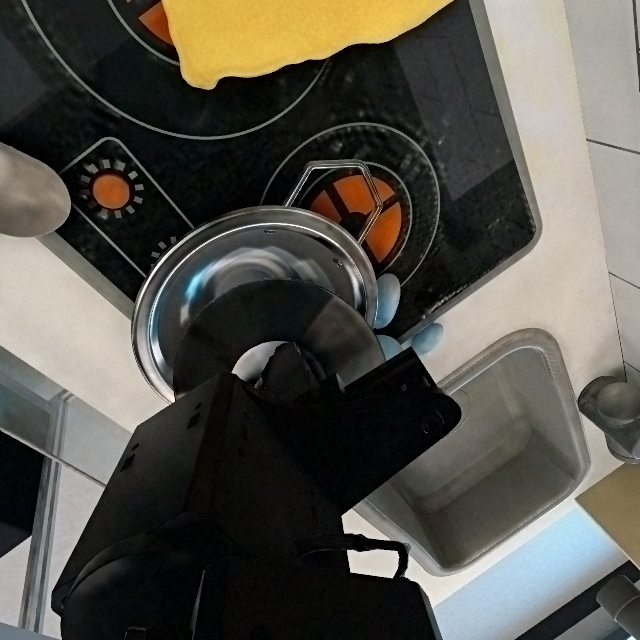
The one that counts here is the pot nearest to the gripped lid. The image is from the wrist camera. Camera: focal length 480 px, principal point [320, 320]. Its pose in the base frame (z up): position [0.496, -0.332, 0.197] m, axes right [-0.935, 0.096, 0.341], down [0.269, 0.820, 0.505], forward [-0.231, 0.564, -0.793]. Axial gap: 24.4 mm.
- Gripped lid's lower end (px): [280, 386]
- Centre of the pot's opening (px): [266, 328]
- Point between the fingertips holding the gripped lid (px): [275, 386]
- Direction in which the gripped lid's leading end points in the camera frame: [0.06, -0.14, 0.99]
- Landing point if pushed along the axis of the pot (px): [264, 351]

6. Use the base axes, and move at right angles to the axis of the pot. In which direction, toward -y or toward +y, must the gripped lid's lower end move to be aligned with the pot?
-y

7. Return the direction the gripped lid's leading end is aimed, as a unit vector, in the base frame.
[-0.33, 0.44, -0.83]

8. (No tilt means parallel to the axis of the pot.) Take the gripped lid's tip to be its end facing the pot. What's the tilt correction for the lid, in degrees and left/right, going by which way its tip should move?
13.8° left

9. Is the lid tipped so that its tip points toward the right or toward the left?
Its tip points toward the right.

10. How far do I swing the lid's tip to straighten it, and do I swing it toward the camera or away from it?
30.9°, toward the camera

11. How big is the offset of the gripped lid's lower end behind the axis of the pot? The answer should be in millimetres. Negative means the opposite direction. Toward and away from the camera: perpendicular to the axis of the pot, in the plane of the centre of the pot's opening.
10.1

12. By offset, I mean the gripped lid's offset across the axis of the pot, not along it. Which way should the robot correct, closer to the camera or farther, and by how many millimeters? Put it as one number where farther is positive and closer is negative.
-10.1 mm

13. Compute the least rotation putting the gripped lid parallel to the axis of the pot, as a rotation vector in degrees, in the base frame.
[-27, -20, 0]
